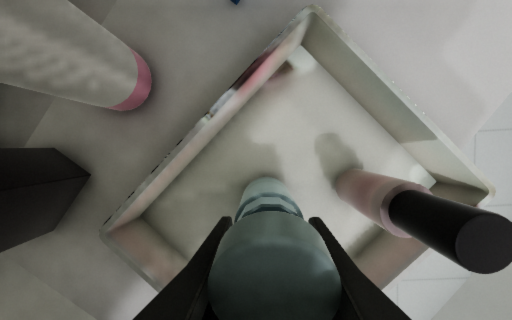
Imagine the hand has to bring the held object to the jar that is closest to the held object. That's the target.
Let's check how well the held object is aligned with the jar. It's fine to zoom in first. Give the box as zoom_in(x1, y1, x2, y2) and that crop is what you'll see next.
zoom_in(160, 140, 340, 320)
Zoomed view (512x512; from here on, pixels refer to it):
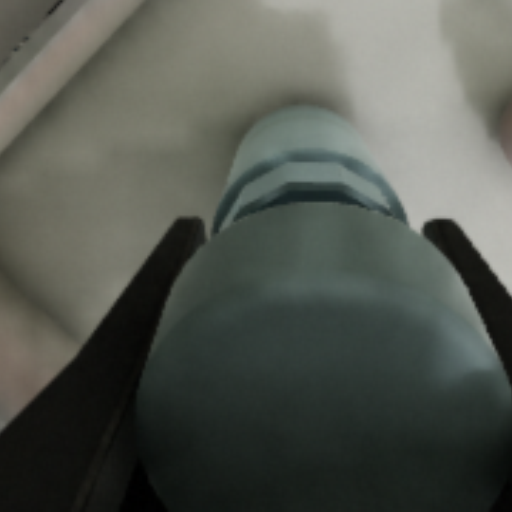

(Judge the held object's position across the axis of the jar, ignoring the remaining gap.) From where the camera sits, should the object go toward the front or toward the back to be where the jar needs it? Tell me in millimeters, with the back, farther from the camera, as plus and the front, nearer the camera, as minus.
+2 mm

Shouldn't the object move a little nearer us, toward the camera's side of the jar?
No

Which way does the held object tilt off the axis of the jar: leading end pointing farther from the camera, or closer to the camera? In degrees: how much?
Closer, 10°

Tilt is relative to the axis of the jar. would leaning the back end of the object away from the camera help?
no
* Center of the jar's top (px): (314, 282)
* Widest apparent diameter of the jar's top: 208 px
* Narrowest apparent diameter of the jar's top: 199 px
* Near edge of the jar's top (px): (303, 180)
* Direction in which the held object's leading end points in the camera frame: [0.04, -0.25, 0.97]
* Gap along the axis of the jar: 19 mm
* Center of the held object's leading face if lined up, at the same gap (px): (321, 351)
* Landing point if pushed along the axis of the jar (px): (311, 270)
